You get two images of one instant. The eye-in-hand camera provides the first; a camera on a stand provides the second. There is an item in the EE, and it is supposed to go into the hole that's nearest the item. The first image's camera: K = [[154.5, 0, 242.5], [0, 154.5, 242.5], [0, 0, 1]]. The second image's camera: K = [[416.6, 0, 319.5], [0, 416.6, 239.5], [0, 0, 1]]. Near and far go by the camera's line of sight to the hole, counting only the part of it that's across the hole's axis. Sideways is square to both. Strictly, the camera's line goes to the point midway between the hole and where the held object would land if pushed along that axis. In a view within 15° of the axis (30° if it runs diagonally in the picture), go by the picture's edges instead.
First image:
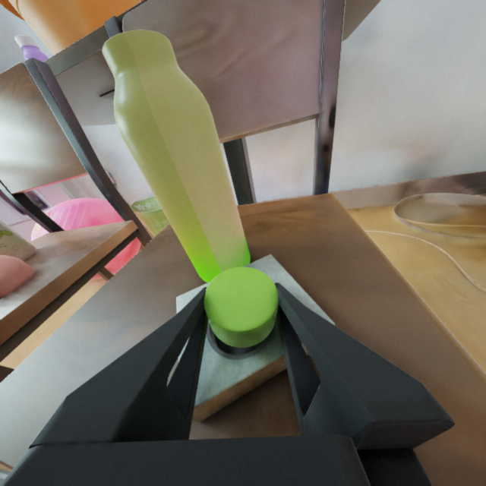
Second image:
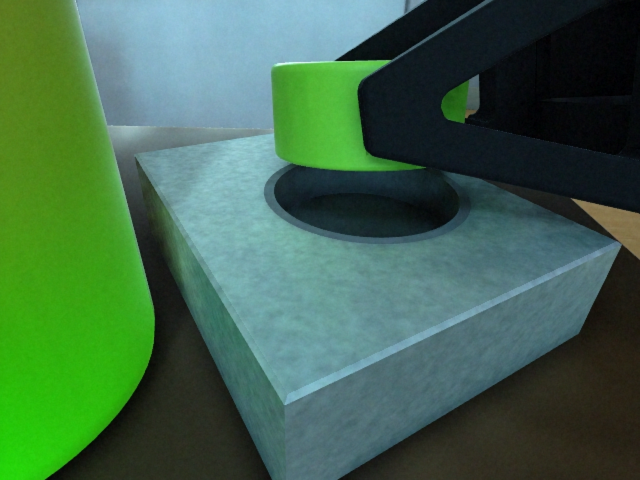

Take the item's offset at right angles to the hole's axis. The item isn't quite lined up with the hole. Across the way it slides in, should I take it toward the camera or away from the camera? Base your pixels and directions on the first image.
away
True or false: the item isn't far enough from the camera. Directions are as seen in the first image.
True
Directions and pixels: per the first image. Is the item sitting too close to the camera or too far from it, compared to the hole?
Too close
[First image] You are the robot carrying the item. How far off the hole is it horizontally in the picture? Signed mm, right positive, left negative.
+3.7 mm
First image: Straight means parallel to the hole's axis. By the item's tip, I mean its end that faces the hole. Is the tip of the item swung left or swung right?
It's swung left.
